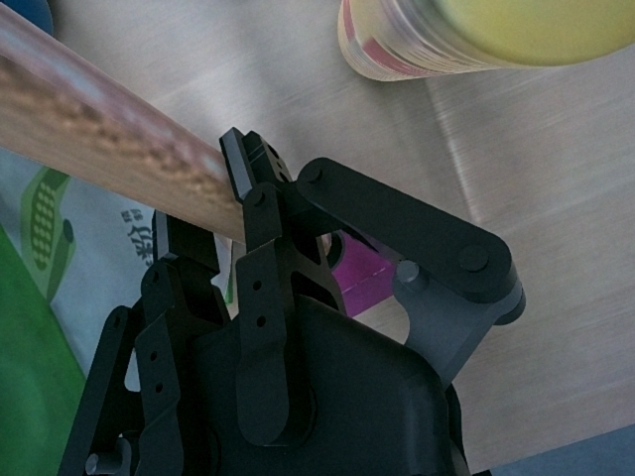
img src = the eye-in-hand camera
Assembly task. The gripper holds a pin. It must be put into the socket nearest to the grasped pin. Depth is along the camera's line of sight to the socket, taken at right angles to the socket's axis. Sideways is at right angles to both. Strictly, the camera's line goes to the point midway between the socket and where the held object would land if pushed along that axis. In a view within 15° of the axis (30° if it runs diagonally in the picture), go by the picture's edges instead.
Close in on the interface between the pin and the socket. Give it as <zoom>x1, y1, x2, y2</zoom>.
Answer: <zoom>210, 100, 430, 320</zoom>
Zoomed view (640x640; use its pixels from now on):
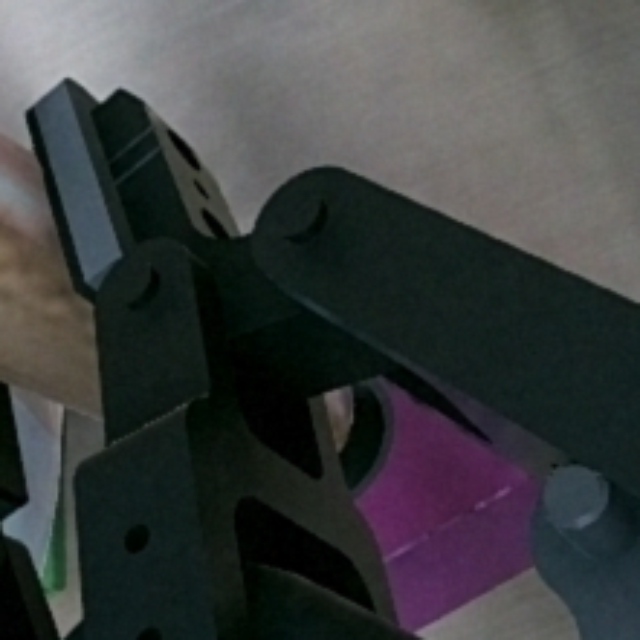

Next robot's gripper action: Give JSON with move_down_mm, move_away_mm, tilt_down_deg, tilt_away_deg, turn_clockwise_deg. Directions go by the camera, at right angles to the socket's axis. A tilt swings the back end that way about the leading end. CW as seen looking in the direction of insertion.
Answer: {"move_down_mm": 0.0, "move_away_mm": -0.5, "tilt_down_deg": -7, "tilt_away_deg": 9, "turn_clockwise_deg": 0}

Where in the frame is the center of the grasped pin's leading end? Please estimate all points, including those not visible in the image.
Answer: [289, 416]

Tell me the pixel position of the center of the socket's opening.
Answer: [315, 439]

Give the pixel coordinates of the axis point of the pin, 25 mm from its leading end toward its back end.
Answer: [219, 379]

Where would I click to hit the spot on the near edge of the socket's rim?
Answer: [361, 480]

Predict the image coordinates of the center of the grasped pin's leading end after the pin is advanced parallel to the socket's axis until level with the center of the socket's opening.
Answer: [313, 438]

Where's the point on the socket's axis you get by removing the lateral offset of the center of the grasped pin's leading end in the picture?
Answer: [290, 417]
